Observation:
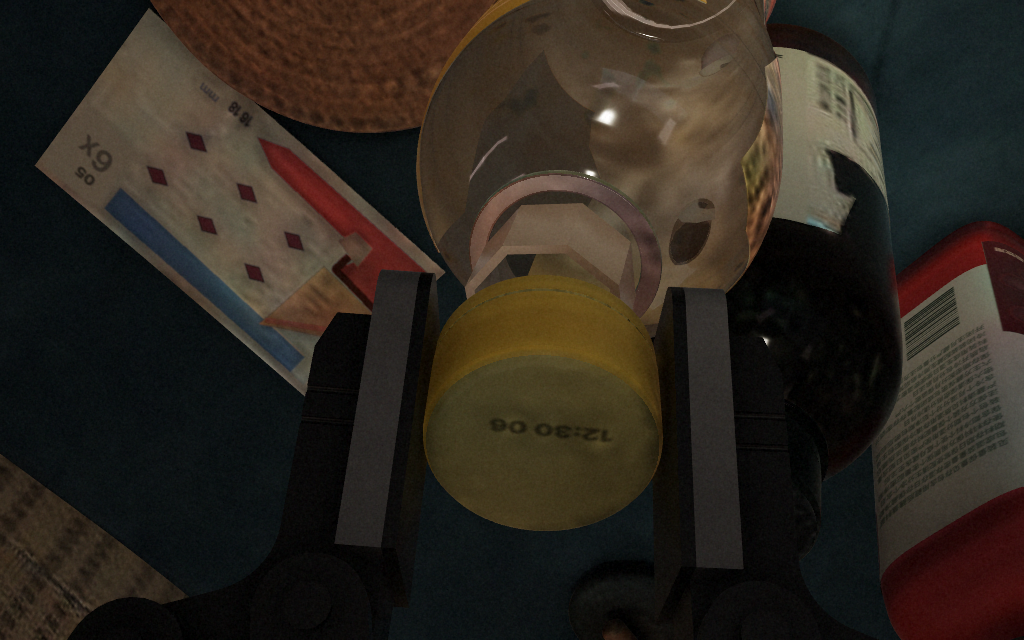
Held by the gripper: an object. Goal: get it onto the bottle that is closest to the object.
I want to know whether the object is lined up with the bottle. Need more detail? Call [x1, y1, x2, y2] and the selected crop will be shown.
[390, 200, 770, 580]
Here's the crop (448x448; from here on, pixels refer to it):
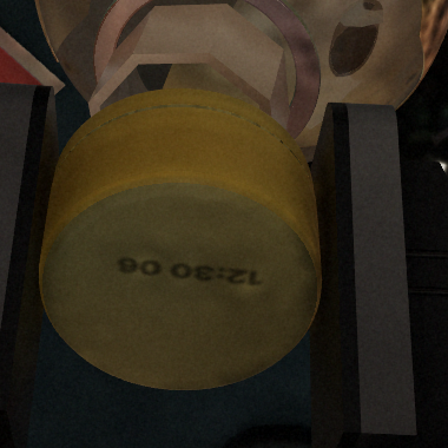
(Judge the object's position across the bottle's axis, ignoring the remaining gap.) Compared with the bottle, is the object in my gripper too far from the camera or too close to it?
It's too close to the camera.
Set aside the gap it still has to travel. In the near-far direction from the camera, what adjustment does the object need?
Move it farther from the camera.
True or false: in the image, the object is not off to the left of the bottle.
True
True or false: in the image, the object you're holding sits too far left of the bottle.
False
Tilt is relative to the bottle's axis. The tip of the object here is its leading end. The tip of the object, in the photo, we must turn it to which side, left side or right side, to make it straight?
right
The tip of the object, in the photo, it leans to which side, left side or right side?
left
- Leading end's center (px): (182, 195)
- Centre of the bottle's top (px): (182, 134)
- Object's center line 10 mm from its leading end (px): (180, 251)
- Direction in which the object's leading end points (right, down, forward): [0.05, -0.57, 0.82]
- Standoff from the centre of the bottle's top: 15.4 mm
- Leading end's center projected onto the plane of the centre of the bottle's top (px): (205, 125)
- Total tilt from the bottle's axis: 10°
